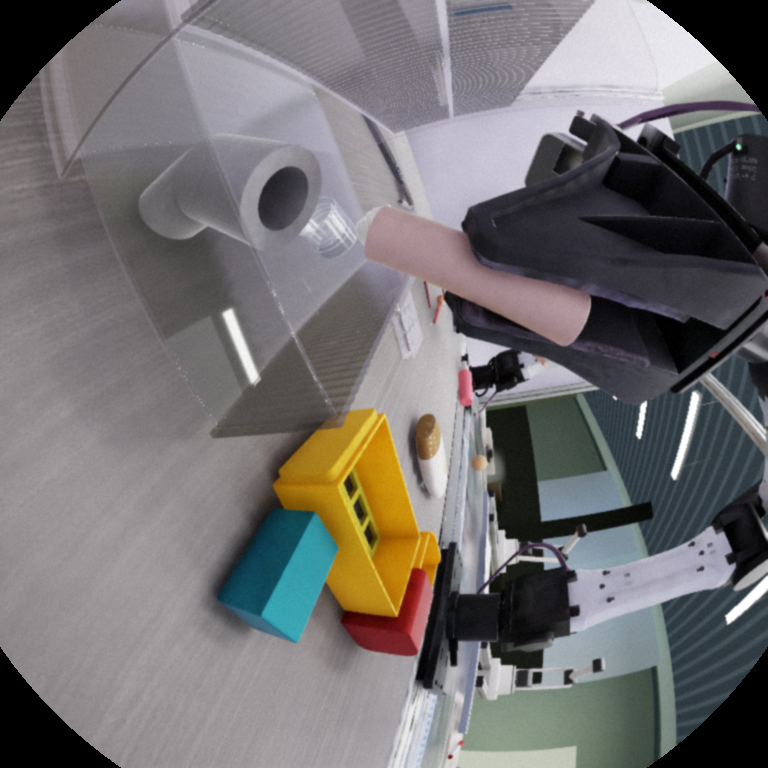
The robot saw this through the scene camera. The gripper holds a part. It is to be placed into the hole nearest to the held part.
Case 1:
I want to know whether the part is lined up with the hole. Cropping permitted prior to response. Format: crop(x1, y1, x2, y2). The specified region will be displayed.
crop(190, 0, 620, 430)
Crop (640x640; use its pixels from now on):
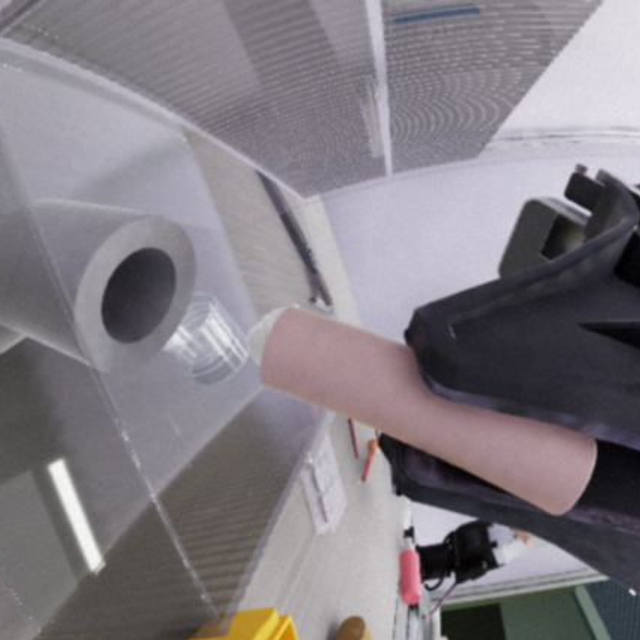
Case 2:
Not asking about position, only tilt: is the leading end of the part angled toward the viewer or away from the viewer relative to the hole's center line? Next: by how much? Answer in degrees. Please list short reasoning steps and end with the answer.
If it were straight, the part would be seen about 66° from end-on
It's seen about 72° from end-on
Its tail end leans 72 - 66 = 6° away from the viewer, so its leading end points toward the viewer
So: toward, 6°
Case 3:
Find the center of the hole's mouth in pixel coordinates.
(140, 296)
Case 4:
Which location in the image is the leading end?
(280, 346)
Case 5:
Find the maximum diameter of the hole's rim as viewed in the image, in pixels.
102 px
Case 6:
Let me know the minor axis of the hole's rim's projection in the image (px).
67 px
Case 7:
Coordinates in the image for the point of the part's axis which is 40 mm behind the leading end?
(550, 463)
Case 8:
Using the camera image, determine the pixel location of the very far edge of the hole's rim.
(170, 306)
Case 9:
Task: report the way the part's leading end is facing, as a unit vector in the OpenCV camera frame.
[-0.90, -0.41, 0.12]
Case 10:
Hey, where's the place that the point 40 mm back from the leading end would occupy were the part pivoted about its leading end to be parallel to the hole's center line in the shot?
(544, 490)
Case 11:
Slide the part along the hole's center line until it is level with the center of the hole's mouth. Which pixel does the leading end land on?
(141, 293)
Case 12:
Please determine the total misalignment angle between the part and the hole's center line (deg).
8°
